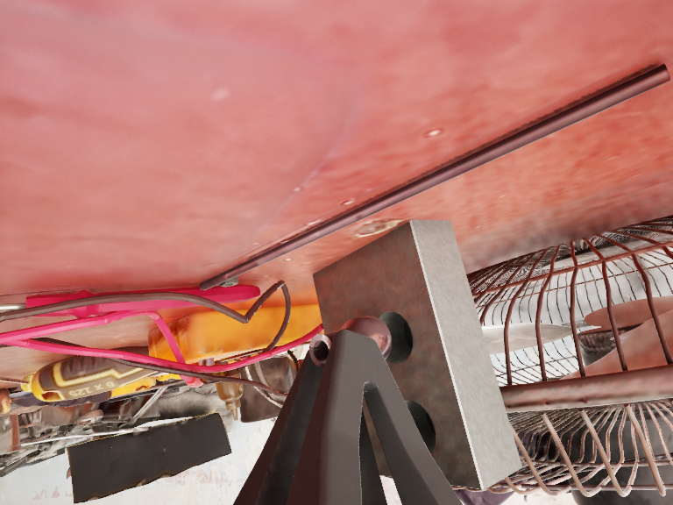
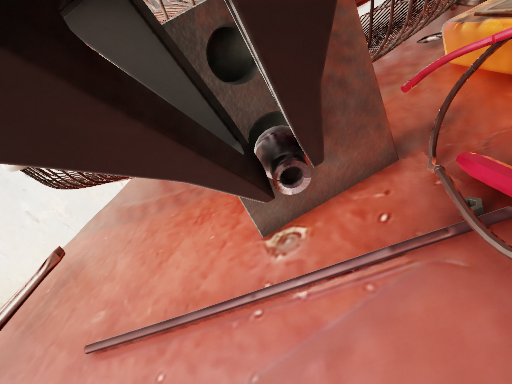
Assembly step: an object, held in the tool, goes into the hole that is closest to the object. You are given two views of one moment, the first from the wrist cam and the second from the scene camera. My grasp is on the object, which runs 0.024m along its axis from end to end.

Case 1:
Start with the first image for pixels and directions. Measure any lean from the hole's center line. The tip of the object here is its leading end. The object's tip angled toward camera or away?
away

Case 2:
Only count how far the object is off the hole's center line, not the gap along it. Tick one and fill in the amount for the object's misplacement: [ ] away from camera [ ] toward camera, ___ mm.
Toward camera, 1.8 mm

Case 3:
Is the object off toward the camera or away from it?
toward

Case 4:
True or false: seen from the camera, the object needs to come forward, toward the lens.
False

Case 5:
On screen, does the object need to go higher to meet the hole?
No
